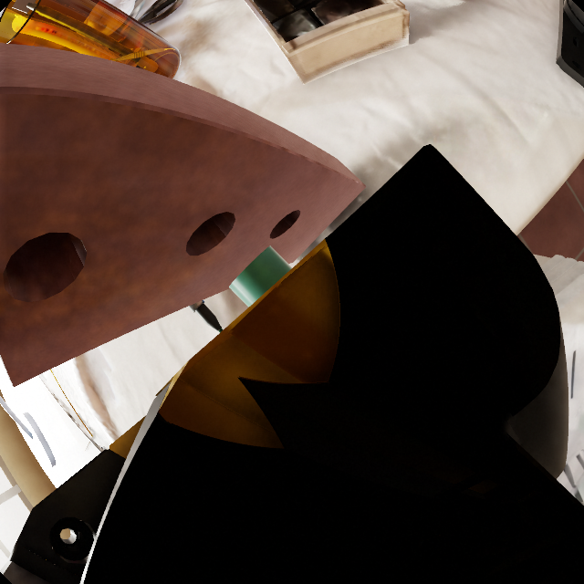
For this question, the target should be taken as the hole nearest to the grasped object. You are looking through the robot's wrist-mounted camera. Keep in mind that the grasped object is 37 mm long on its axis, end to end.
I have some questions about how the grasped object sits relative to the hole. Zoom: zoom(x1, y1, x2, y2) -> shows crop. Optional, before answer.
zoom(170, 180, 310, 320)
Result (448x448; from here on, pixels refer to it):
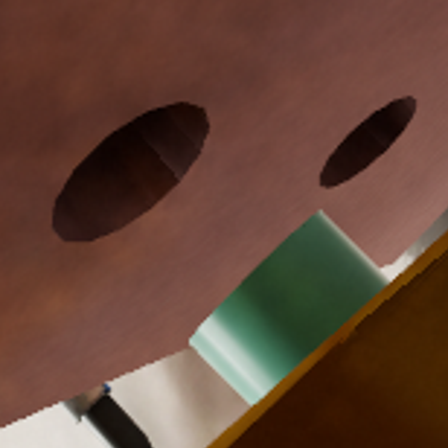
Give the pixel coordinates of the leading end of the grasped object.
[251, 274]
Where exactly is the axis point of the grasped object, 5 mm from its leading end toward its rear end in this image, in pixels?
[295, 318]
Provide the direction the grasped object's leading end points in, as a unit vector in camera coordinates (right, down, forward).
[-0.70, -0.71, -0.09]
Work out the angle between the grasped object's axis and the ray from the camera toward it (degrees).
85
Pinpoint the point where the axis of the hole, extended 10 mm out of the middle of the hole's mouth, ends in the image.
[200, 256]
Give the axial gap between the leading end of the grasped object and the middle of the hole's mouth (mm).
15
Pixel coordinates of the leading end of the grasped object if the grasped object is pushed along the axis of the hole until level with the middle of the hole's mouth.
[144, 148]
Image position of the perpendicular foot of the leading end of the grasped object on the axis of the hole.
[236, 298]
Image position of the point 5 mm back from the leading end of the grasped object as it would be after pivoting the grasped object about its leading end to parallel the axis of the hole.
[291, 320]
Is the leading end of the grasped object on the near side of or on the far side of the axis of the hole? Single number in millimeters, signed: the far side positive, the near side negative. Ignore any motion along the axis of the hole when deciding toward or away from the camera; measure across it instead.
-2
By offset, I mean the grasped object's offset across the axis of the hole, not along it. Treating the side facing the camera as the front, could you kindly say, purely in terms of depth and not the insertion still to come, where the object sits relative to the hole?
In front of it
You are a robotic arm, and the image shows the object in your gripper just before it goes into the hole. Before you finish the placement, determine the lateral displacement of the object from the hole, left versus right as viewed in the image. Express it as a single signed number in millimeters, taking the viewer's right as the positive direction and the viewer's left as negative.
+2 mm
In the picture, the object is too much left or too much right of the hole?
Too much right
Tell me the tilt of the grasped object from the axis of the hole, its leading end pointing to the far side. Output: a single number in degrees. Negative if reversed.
-11
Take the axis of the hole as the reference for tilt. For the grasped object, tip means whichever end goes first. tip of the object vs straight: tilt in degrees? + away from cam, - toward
-11°
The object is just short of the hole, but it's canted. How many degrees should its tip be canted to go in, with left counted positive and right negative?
-4°
